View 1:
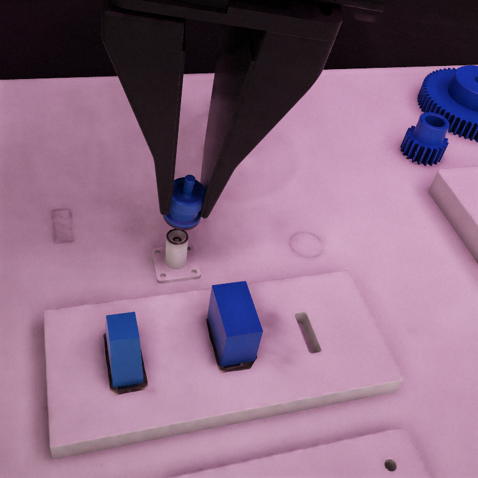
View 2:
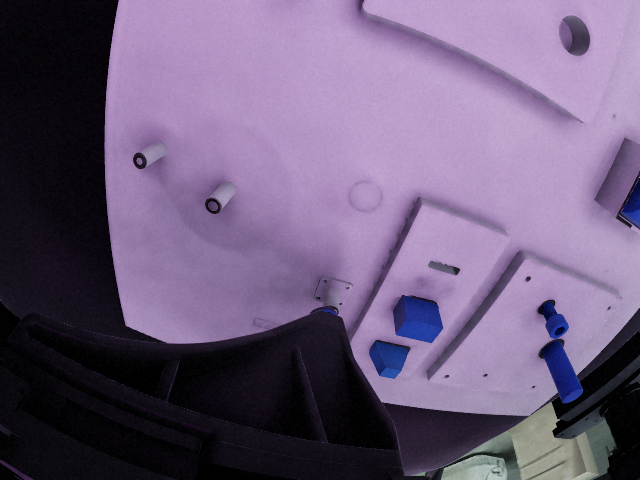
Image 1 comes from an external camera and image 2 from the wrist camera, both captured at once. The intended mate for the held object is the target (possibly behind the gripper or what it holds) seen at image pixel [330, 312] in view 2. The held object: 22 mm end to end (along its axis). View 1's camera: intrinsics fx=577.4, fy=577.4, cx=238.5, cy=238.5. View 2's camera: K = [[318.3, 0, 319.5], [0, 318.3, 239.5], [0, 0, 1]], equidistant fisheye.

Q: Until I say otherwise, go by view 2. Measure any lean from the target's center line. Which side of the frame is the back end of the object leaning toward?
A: Right
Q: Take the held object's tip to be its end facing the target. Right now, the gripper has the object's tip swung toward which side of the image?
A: Left
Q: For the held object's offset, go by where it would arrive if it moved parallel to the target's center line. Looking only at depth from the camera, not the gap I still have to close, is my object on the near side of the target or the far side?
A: It's on the near side.
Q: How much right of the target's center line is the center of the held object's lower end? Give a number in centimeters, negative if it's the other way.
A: -0.34
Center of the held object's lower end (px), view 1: [181, 215]
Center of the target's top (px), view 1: [177, 235]
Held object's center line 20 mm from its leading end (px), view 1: [189, 181]
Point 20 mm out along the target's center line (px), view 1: [179, 197]
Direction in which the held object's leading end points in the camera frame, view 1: [-0.21, 0.56, 0.80]
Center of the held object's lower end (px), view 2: [322, 317]
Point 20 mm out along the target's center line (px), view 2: [327, 342]
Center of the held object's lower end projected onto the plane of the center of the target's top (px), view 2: [324, 307]
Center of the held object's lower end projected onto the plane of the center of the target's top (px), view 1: [181, 228]
